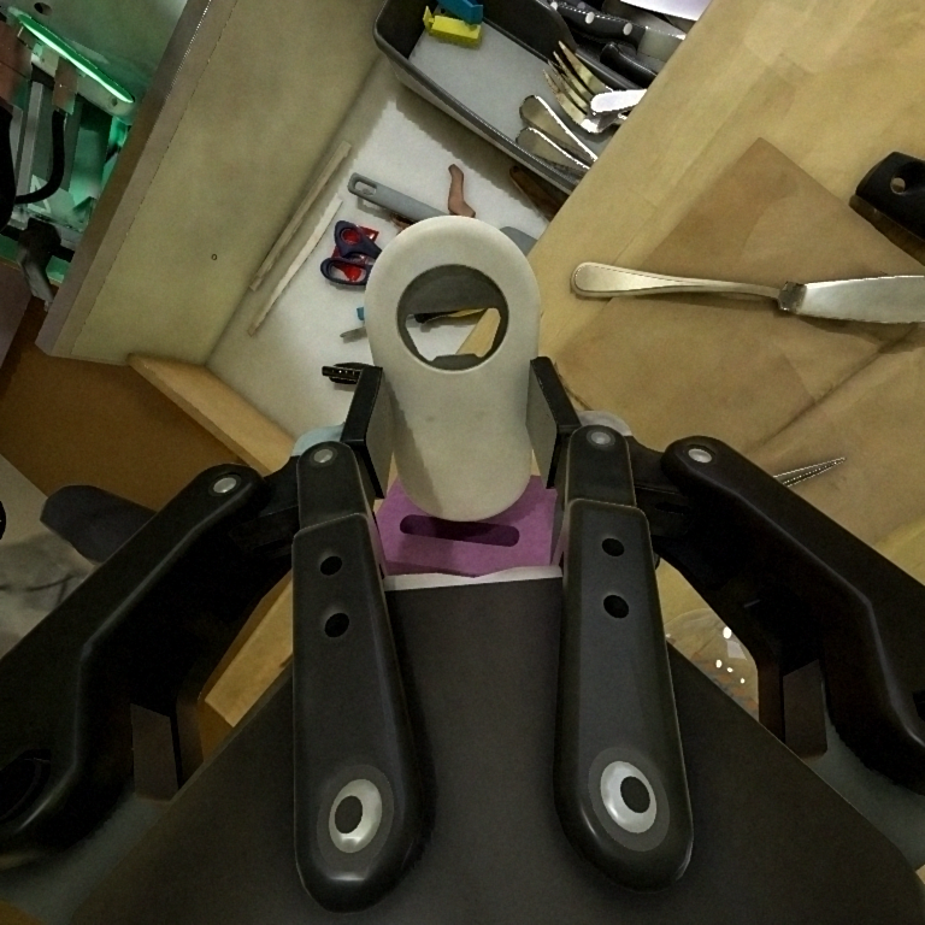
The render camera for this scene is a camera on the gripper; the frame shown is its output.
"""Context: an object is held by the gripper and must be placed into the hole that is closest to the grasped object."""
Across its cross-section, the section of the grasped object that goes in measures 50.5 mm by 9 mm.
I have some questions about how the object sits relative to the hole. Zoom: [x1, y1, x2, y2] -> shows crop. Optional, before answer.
[240, 120, 720, 600]
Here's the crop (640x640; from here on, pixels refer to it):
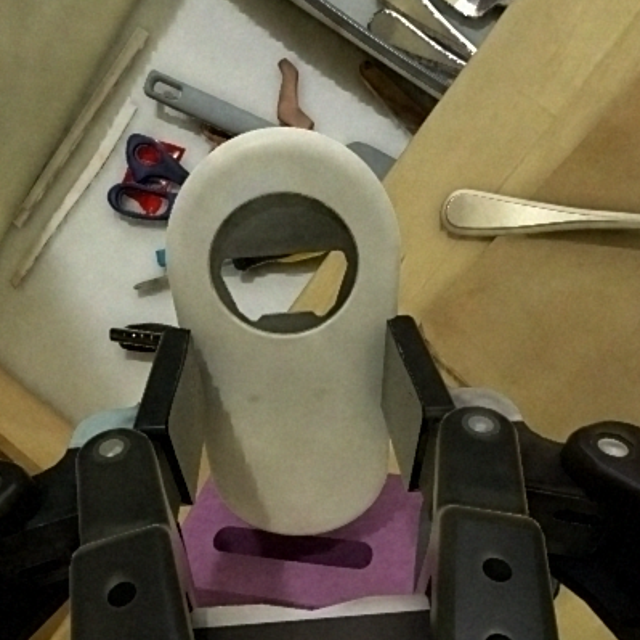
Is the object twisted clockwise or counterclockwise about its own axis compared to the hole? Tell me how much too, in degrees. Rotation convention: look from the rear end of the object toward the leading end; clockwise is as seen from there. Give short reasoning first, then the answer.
Across its leading end, its midline runs from (277,532) to (331,529)
Matched to the hole, that would run from (278,527) to (331,533)
So it's rolled about 14° counterclockwise
=> counterclockwise, 14 degrees
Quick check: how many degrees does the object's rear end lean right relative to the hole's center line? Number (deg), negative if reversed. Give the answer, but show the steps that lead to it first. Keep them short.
Leading end at (304,530)
50 mm back along its center line: (293,389)
If it were straight, that would be at (291,393)
The difference has a component of 2.6 px right
At about 3.99 px/mm, that's 2.6 / 3.99 = 0.7 mm
Its rear end leans asin(0.7 / 50) = 1° that way, so its leading end points left
=> 1
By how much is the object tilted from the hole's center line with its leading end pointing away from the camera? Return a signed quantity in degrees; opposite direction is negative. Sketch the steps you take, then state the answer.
If it were straight, the object would be seen about 43° from end-on
It's seen about 45° from end-on
Its rear end leans 45 - 43 = 2° farther from the camera, so its leading end points closer to the camera
=> -2
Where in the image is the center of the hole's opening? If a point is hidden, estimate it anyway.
(290,546)
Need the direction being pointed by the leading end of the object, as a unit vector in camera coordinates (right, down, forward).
[0.07, 0.80, 0.59]
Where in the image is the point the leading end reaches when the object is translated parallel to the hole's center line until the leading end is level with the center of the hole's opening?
(305,544)
